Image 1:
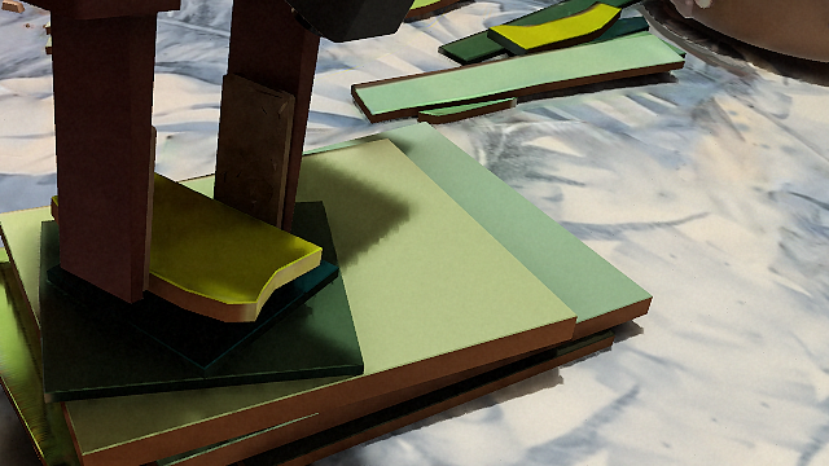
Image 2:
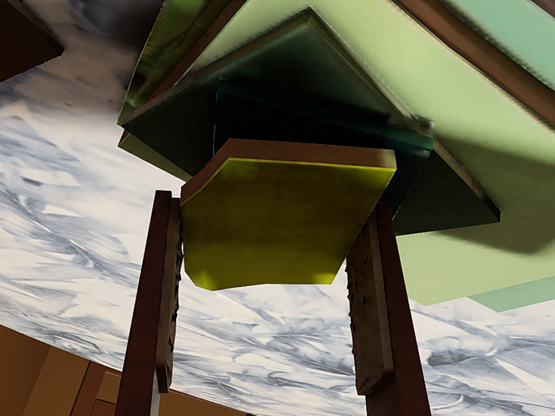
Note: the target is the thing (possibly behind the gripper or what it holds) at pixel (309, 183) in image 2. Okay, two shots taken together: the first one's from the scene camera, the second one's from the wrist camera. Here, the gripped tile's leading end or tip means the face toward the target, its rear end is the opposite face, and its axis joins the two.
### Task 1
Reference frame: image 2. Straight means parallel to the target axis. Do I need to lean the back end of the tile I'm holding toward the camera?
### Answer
No.
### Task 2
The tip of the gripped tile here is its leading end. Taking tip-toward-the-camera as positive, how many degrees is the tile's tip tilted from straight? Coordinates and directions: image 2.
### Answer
-3.5 degrees
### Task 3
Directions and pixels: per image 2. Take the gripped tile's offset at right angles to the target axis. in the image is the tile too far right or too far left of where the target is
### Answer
too far left
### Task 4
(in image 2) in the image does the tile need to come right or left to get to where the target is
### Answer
right
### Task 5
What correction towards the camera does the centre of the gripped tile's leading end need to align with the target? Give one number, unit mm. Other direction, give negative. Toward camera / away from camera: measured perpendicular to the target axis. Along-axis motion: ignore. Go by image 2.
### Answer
3
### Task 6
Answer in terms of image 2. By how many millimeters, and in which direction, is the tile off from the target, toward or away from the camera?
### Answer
3 mm away from the camera
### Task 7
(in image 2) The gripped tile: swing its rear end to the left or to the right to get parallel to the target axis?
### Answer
left
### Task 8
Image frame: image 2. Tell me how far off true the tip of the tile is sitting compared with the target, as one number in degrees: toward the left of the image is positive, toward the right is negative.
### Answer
13.2°
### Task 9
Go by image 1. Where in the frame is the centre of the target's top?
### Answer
(196, 268)
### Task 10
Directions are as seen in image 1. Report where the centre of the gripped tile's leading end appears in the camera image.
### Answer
(183, 250)
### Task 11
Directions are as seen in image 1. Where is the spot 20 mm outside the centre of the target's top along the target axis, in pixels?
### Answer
(193, 206)
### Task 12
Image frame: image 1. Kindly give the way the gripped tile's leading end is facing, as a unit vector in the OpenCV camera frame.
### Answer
[-0.17, 0.90, 0.39]
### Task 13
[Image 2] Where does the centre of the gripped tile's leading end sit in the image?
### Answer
(268, 223)
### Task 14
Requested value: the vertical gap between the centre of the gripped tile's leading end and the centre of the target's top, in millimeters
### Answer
12 mm
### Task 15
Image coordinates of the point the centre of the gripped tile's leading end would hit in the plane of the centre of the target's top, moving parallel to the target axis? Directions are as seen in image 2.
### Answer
(279, 182)
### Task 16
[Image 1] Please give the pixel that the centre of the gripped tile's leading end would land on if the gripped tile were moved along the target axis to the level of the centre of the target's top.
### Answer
(185, 288)
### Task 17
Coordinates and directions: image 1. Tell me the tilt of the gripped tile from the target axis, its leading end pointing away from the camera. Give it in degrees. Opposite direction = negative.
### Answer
-11.9
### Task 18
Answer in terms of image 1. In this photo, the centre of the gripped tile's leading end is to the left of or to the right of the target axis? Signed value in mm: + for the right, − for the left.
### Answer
-3
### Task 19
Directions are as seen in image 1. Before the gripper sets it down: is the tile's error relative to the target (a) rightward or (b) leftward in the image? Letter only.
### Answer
b
